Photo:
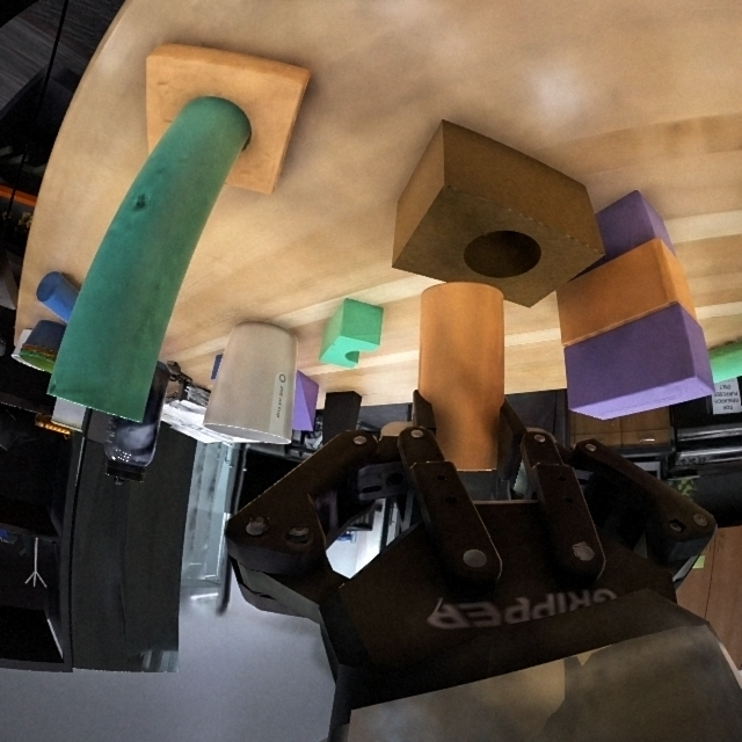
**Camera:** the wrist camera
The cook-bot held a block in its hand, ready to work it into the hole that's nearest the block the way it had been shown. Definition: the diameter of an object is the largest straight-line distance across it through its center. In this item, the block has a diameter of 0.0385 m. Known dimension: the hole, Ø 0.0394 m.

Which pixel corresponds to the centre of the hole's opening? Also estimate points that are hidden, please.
(502, 256)

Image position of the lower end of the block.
(461, 296)

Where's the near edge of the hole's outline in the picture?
(502, 230)

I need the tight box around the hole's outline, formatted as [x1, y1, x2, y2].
[463, 230, 541, 277]

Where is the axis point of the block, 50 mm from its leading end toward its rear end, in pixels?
(460, 406)

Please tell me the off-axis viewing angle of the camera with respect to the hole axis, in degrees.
53 degrees

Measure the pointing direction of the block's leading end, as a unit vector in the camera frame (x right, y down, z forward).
[0.06, -0.99, 0.13]

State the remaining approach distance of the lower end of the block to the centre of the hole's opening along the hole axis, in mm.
25.2 mm

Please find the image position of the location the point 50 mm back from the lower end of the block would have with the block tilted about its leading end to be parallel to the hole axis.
(460, 403)

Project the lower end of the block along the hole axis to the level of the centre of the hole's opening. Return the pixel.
(461, 252)

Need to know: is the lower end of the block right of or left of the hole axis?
left

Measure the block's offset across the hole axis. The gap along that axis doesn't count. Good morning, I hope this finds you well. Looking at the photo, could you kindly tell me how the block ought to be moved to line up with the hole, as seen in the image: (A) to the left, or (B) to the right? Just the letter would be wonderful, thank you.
B

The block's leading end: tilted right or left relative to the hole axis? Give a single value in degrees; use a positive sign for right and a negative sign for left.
1

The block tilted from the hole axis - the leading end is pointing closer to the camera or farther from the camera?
closer

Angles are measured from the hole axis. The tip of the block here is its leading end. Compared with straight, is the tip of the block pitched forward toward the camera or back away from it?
The tip is pitched forward toward the camera.
